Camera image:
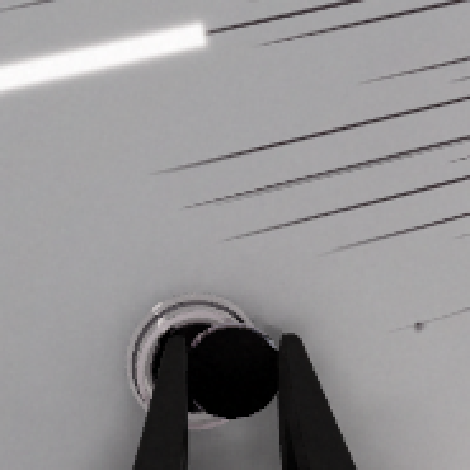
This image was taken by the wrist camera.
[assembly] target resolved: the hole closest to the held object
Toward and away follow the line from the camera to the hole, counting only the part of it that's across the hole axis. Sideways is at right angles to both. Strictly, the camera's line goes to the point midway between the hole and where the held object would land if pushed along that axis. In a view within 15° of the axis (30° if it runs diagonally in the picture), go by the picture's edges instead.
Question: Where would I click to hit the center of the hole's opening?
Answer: [198, 371]

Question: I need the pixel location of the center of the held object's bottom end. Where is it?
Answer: [232, 367]

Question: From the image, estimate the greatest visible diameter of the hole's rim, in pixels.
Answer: 109

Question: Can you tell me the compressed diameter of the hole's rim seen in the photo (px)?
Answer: 103

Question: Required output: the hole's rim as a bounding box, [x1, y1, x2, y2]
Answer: [144, 319, 251, 423]

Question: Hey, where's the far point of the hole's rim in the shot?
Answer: [219, 418]

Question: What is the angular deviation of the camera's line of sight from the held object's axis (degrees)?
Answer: 20.8

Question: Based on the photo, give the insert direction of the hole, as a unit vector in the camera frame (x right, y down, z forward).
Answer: [-0.16, -0.13, 0.98]

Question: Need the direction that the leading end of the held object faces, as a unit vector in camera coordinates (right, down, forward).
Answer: [-0.06, -0.19, 0.98]

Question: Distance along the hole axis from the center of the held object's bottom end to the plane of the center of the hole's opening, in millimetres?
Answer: 3 mm

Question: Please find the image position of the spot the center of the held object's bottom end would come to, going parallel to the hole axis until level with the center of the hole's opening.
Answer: [230, 364]

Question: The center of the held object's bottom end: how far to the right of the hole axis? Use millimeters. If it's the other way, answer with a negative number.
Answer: 7
